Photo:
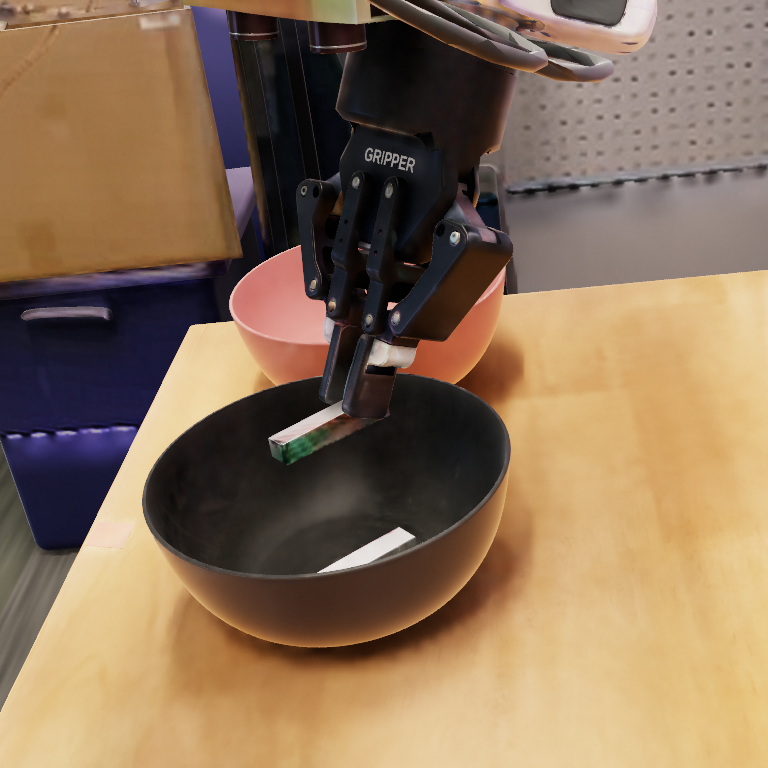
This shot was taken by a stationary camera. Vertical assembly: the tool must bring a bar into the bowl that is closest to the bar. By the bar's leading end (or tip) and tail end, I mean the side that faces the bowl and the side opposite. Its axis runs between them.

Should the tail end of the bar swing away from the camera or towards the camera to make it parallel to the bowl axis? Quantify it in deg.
Towards, 2°
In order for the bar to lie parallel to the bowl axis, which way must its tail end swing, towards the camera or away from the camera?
Towards
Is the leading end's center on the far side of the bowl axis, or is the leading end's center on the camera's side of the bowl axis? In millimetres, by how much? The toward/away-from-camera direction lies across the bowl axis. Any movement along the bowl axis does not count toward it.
Far side, 5 mm
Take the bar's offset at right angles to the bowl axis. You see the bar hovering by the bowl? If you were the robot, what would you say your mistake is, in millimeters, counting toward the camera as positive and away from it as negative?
-5 mm
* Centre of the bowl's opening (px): (325, 460)
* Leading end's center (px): (332, 435)
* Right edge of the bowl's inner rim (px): (502, 426)
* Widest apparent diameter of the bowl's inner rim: 365 px
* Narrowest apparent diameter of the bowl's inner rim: 192 px
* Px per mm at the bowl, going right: 2.2
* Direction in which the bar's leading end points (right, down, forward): [0.15, 0.88, 0.44]
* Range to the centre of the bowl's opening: 54.4 cm
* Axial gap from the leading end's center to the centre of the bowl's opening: 9 mm
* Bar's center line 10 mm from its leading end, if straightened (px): (328, 417)
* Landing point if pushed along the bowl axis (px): (335, 453)
